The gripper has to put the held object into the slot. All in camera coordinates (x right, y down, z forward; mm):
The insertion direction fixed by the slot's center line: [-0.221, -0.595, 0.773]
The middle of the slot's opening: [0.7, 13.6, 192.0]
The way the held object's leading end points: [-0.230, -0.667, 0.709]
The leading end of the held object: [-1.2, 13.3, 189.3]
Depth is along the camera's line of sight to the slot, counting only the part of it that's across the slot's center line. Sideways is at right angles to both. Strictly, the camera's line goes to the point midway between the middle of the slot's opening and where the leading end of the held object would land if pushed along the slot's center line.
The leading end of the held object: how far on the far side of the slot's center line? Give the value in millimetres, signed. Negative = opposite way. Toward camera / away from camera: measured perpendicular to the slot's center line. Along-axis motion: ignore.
-2.4

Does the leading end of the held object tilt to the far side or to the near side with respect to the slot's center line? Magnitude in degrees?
Near side, 6 degrees

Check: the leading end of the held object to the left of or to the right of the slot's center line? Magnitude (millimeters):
Left, 1.8 mm
